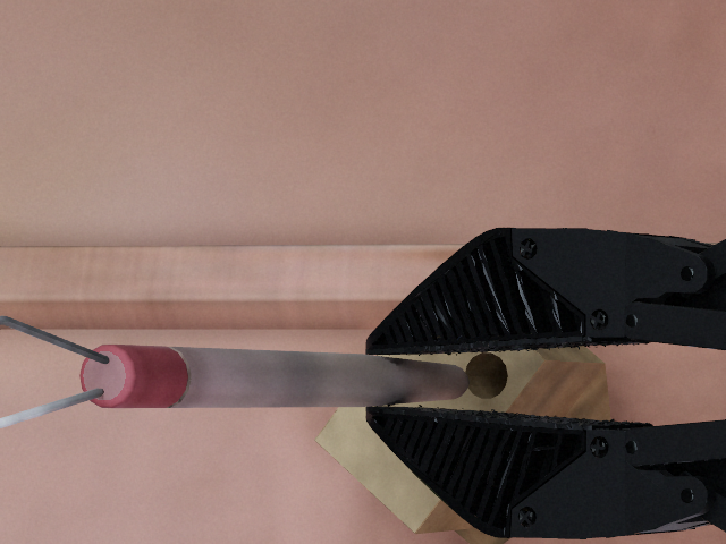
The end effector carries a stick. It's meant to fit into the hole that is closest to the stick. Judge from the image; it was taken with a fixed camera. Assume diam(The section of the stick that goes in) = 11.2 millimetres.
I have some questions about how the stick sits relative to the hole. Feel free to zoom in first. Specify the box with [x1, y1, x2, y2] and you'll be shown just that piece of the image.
[370, 280, 520, 430]
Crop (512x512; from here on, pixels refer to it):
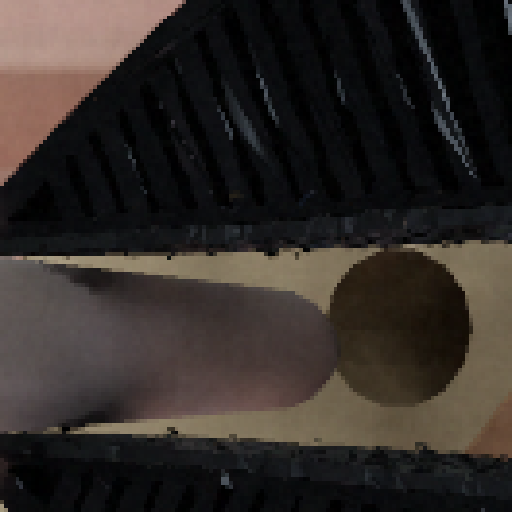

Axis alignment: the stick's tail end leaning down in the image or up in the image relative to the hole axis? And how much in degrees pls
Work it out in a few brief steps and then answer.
Leading end at [301, 349]
30 mm back along its center line: [132, 346]
If it were straight, that would be at [130, 344]
The difference has a component of 2.2 px down in the image
At about 14.1 px/mm, that's 2.2 / 14.1 = 0.2 mm
Its tail end leans asin(0.2 / 30) = 0° that way
Answer: 0°

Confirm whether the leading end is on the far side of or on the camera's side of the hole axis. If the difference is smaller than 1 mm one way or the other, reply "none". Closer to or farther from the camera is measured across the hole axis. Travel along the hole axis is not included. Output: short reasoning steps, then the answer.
Leading end at [301, 349], hole at [398, 327]
Gap along the axis ≈ 13.7 mm
Pushed straight in, it lands at [375, 352]
Its miss has a component of 22.1 px away from the camera
Scale that way ≈ 12.17 px/mm
Offset = 22.1 / 12.17 = 1.8 mm
Answer: Far side

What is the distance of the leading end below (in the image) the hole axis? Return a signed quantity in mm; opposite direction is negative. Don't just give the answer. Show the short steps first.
Leading end at [301, 349], hole at [398, 327]
Gap along the axis ≈ 13.7 mm
Pushed straight in, it lands at [375, 352]
Its miss has a component of 25.1 px down in the image
Scale that way ≈ 13.25 px/mm
Offset = 25.1 / 13.25 = 1.9 mm
Answer: +1.9

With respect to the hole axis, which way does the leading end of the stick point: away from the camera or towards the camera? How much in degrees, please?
0°
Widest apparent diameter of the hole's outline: 159 px
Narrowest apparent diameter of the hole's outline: 144 px
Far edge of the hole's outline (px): [324, 325]
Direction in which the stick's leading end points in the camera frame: [0.43, 0.05, 0.90]
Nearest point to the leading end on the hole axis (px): [325, 325]
